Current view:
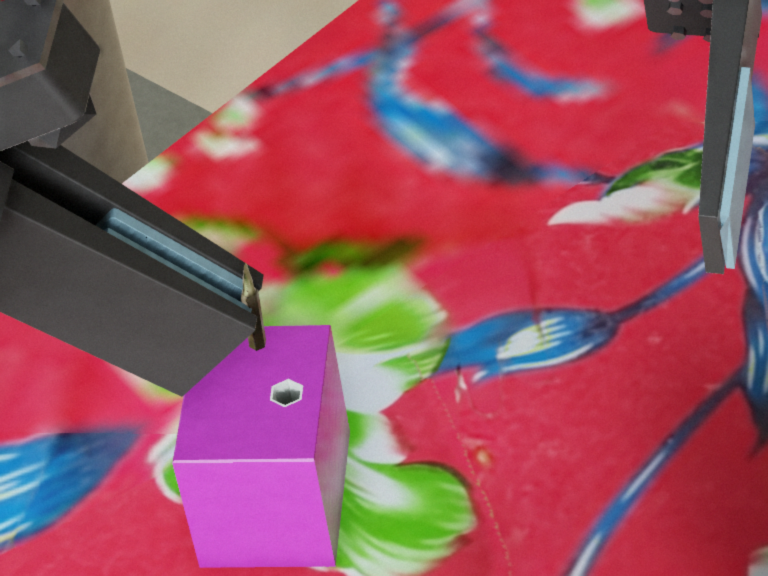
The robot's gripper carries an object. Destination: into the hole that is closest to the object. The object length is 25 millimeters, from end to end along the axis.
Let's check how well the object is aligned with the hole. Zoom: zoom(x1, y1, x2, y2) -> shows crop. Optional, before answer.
zoom(140, 200, 380, 440)
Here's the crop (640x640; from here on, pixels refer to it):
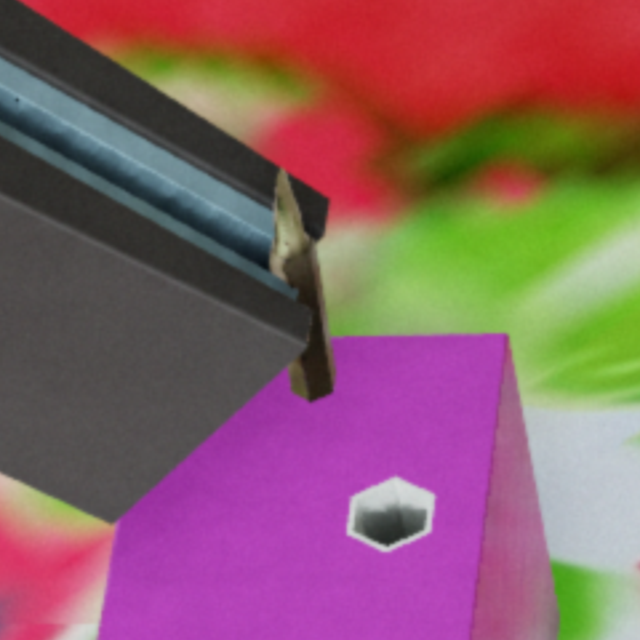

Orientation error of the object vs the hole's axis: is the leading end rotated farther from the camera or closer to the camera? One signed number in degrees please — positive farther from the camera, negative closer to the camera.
0

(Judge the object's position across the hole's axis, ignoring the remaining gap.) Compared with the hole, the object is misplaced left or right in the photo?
Left

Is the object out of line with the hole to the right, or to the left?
left

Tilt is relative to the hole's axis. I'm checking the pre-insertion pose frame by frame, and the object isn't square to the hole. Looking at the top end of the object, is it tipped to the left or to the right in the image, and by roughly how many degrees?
To the right, about 2°

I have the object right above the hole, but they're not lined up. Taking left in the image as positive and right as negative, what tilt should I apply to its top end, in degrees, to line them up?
2°
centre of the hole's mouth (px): [390, 514]
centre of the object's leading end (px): [314, 385]
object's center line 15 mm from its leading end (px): [294, 263]
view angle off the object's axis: 44°
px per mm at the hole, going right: 11.5
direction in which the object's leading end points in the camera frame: [0.08, 0.70, 0.71]

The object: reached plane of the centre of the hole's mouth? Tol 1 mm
no
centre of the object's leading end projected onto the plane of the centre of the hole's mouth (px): [342, 518]
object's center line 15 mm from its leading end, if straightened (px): [288, 264]
